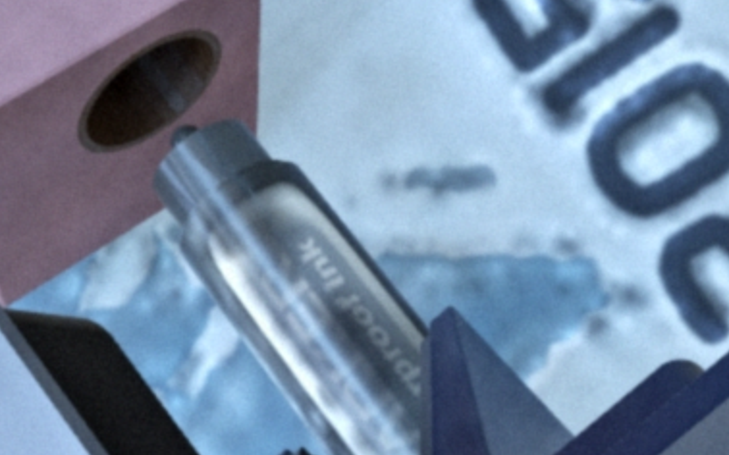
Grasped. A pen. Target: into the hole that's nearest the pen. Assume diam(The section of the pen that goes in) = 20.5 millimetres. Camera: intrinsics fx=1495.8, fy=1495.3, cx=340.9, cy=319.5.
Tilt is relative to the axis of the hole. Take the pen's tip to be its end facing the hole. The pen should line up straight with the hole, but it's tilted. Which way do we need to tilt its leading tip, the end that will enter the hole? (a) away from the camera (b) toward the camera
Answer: b
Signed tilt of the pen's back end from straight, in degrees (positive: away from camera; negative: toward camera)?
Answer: -3°
